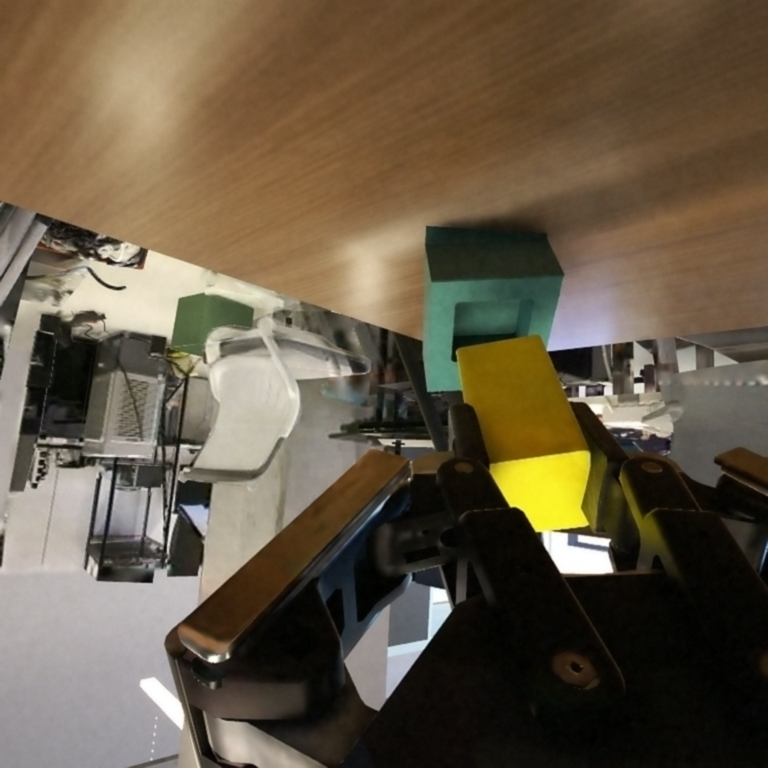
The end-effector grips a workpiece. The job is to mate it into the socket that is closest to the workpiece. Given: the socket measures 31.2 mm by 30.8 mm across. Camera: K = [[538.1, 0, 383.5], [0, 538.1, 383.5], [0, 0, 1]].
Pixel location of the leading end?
(501, 375)

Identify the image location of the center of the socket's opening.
(490, 332)

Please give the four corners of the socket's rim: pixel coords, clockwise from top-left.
(455, 302), (535, 298), (523, 358), (450, 362)

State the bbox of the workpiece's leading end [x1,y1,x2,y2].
[455, 333, 544, 413]

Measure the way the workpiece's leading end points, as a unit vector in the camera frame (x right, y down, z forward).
[0.02, -0.57, 0.82]

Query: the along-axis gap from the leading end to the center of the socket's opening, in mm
30 mm

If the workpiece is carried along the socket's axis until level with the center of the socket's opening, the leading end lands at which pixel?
(487, 323)

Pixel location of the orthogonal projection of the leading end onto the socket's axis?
(505, 384)

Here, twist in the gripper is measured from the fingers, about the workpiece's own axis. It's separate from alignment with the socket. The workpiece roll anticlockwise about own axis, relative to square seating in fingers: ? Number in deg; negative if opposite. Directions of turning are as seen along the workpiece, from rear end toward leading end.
11

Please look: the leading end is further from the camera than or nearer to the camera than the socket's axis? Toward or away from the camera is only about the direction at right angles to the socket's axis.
Nearer

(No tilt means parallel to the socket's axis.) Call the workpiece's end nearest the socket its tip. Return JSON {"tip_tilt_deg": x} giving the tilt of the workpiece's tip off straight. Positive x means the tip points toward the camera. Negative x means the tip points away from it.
{"tip_tilt_deg": -10}

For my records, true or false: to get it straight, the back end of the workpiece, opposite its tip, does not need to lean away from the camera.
False

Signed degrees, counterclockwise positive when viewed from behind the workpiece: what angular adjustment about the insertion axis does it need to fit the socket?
-10

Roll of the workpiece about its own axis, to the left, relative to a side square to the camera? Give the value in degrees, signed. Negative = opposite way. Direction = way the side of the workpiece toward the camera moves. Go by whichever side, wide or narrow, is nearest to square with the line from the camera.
-8
